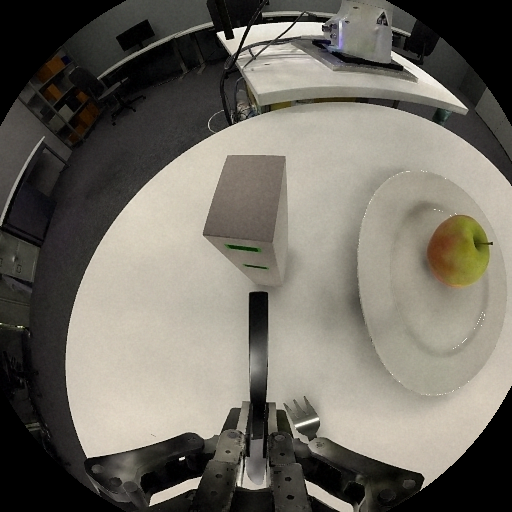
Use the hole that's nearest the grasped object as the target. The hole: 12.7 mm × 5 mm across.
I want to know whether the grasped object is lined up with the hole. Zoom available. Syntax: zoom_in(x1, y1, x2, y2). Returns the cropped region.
zoom_in(180, 230, 310, 360)
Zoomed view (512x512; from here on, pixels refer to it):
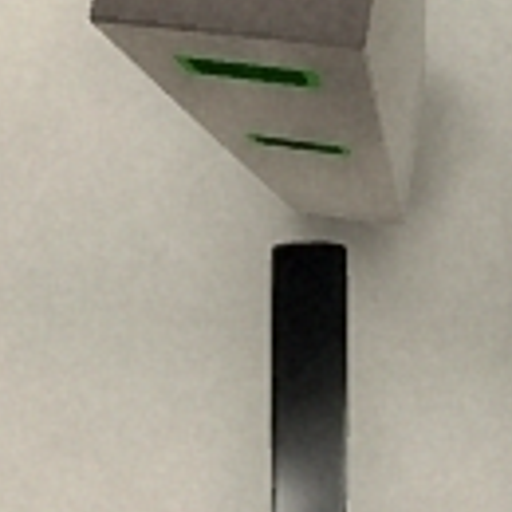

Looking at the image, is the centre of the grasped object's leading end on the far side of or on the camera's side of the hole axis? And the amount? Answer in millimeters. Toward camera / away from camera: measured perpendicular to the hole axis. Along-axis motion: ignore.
Unclear from this view: somewhere between 5.0 mm to the camera's side and 7.0 mm to the far side. A closer look or another angle would help.

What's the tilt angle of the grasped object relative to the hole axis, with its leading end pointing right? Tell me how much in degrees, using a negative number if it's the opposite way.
-10

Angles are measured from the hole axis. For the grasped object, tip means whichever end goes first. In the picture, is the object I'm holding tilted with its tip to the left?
Yes

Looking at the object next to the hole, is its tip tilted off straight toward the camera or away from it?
Its tip is tilted off toward the camera.

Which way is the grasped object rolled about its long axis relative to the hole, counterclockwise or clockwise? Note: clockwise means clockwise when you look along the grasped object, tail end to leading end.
Clockwise
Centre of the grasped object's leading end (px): (309, 242)
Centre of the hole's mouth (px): (298, 145)
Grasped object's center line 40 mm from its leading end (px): (307, 495)
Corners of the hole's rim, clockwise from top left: (252, 135), (339, 147), (343, 154), (259, 143)
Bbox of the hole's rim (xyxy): [252, 135, 343, 154]
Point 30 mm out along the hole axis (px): (261, 349)
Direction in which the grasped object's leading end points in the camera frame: [0.01, -1.00, 0.06]
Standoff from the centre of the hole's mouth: 13.6 mm
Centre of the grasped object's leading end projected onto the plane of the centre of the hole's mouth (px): (324, 152)
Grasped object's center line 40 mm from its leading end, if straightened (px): (260, 508)
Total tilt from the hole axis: 15°
